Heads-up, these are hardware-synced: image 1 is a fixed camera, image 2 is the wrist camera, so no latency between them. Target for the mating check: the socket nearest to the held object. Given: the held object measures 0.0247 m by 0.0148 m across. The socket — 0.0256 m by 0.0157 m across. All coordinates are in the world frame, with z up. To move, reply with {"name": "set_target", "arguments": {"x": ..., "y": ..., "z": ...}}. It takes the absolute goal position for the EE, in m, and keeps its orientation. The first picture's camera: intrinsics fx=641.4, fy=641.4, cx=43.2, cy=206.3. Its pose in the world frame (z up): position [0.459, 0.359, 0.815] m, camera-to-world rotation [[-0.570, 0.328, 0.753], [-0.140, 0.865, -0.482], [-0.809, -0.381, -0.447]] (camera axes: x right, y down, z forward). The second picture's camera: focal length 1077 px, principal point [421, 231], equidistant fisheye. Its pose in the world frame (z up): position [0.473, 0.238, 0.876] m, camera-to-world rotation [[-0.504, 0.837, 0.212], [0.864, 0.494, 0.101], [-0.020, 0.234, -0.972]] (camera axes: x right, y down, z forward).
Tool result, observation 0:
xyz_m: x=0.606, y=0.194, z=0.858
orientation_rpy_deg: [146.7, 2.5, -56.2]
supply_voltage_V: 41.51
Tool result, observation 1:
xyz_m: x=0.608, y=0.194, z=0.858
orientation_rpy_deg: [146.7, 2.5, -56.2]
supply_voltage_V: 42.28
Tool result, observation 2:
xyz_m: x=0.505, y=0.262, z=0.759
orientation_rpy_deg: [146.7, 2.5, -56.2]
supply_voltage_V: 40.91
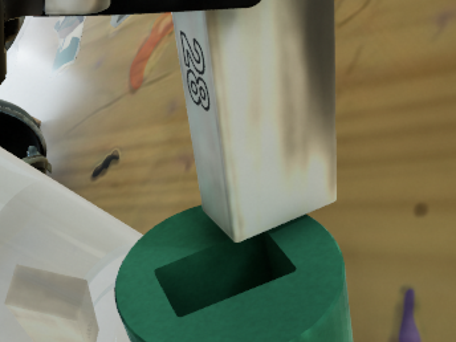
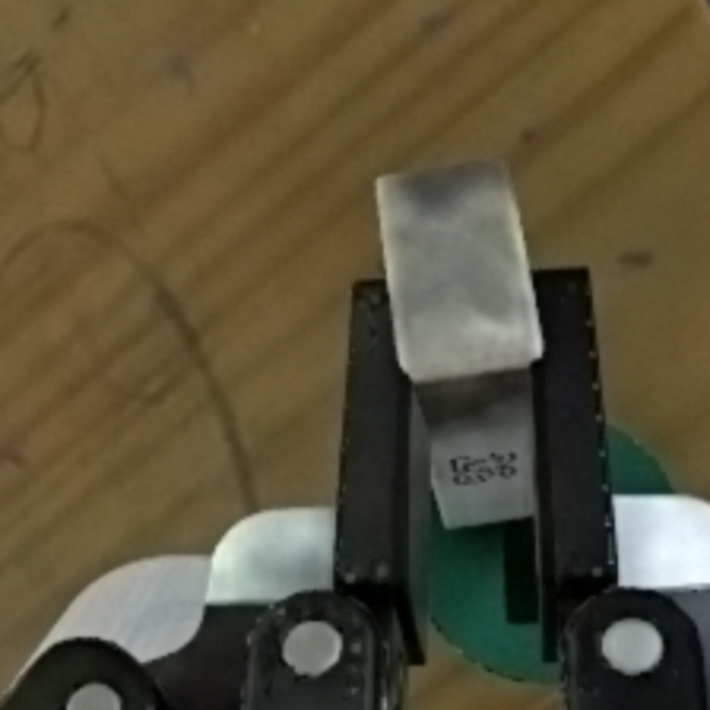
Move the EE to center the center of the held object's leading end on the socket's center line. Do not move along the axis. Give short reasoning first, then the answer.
Now at x=0.505, y=0.262, z=0.759
Move by x=0.005, y=0.017, z=0.010
x: 0.505 + 0.005 = 0.510
y: 0.262 + 0.017 = 0.279
z: 0.759 + 0.010 = 0.769
So: {"name": "set_target", "arguments": {"x": 0.510, "y": 0.279, "z": 0.769}}
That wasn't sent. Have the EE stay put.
{"name": "set_target", "arguments": {"x": 0.505, "y": 0.262, "z": 0.759}}
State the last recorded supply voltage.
40.91 V
